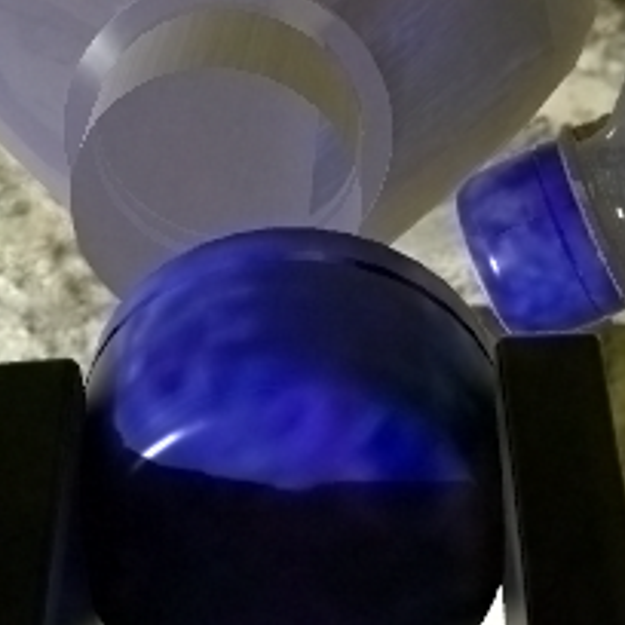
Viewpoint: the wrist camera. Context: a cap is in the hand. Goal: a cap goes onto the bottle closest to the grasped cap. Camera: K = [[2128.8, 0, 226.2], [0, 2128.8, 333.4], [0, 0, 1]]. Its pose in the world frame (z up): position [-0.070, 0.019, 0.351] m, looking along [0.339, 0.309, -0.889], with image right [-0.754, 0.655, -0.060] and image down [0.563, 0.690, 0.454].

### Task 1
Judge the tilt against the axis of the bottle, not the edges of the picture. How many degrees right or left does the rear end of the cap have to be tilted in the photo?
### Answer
2.0° left.
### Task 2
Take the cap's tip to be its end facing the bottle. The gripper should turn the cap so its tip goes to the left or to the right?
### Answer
So the tip goes to the right.
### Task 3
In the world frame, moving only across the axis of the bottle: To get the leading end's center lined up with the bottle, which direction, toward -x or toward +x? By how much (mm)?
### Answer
+x, 5.9 mm
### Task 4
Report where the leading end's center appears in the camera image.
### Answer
(293, 403)
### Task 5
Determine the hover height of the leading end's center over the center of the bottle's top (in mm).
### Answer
35.3 mm
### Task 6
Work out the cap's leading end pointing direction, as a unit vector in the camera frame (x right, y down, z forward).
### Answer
[0.04, -0.56, 0.83]
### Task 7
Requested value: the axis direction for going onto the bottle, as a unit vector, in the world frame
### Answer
[0.00, 0.00, -1.00]
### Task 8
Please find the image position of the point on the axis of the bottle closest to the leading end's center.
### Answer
(184, 396)
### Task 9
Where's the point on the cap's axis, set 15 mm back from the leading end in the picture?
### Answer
(290, 532)
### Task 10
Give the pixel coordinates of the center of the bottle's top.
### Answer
(215, 205)
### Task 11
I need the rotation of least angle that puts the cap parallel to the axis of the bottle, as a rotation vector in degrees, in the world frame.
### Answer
[6, -4, 0]
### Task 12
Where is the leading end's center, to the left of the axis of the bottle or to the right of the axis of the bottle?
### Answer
right
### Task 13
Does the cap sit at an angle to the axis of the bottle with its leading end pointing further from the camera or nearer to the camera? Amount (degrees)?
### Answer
nearer, 6.8°
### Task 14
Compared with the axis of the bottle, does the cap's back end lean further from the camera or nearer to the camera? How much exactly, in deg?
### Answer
further, 6.8°
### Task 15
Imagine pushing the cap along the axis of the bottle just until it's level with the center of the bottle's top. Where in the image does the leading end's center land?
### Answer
(306, 211)
